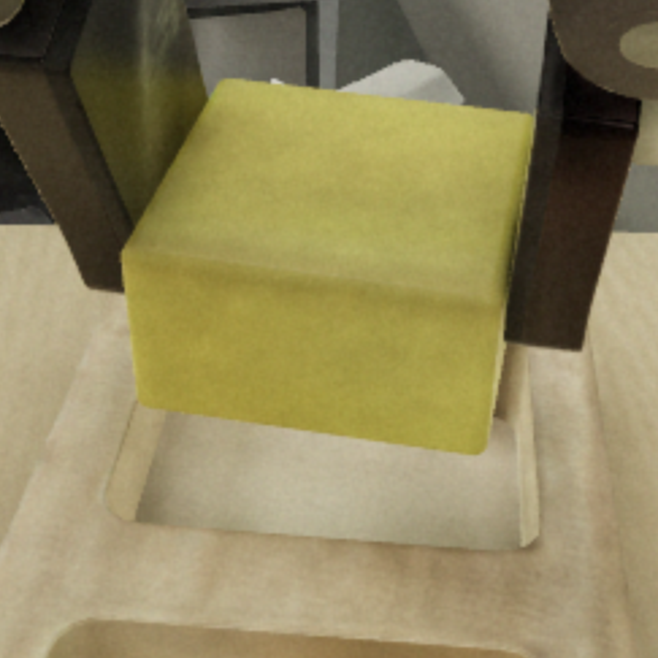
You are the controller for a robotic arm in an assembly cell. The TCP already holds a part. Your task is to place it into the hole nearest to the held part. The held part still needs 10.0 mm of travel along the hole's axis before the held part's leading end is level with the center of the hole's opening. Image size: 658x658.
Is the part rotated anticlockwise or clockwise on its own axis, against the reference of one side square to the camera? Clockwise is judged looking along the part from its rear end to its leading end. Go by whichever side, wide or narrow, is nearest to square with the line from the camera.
Clockwise
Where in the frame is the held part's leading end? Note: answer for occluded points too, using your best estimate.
(342, 329)
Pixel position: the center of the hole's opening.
(334, 412)
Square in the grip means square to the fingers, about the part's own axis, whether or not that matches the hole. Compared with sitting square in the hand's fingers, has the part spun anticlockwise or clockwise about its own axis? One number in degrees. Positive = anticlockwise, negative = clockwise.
-1.0
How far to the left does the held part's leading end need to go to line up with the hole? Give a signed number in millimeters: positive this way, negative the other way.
0.4
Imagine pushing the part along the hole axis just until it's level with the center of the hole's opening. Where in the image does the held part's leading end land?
(338, 415)
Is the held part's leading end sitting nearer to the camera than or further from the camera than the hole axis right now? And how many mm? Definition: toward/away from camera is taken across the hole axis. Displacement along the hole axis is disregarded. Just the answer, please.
0.5 mm nearer
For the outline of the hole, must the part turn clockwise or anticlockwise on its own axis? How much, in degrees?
6.9° anticlockwise
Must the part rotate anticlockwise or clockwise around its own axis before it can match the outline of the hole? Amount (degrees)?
6.9° anticlockwise
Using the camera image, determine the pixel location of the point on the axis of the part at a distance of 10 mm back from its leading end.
(343, 243)
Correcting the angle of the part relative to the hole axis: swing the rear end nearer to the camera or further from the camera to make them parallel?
Further
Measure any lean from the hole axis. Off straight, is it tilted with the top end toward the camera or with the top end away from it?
Top toward
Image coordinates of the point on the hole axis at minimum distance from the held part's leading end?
(338, 326)
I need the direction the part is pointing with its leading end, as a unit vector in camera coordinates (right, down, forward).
[-0.03, 0.77, 0.63]
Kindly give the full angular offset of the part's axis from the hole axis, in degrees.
8.1
